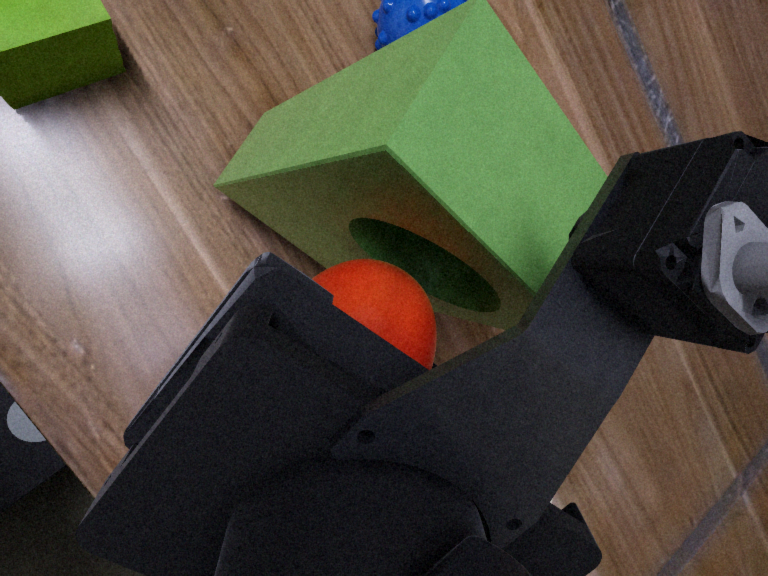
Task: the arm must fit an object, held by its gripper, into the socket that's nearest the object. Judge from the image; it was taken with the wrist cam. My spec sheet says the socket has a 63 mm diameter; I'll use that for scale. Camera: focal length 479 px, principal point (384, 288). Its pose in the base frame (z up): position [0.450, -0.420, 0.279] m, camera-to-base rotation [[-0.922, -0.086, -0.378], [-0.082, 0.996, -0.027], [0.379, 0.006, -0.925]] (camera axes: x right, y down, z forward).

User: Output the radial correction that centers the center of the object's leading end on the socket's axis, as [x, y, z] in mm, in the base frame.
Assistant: [-2.4, 1.3, 12.8]

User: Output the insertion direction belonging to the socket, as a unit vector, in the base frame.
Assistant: [-0.46, -0.89, 0.00]

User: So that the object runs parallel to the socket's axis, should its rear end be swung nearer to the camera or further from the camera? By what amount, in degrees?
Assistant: 1 degree nearer

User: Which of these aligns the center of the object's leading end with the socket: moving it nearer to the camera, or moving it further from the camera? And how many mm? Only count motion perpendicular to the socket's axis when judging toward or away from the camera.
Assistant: 10.9 mm nearer

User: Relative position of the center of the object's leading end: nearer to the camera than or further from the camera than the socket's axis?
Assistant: Further

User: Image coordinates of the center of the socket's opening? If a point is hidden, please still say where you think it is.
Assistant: (421, 268)

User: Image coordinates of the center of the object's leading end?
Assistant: (399, 270)

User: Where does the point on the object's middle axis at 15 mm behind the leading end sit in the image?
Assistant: (380, 303)

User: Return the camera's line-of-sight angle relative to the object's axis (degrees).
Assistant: 77

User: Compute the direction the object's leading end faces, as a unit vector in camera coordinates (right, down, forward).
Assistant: [0.49, -0.85, 0.18]

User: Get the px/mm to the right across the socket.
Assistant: 2.7

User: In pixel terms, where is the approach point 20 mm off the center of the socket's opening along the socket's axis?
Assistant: (395, 314)

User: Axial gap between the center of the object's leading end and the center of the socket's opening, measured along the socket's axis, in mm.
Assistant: 2.2 mm

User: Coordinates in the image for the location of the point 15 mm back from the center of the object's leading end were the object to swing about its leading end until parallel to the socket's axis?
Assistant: (380, 302)

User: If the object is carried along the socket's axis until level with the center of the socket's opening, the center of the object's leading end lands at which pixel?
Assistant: (401, 265)
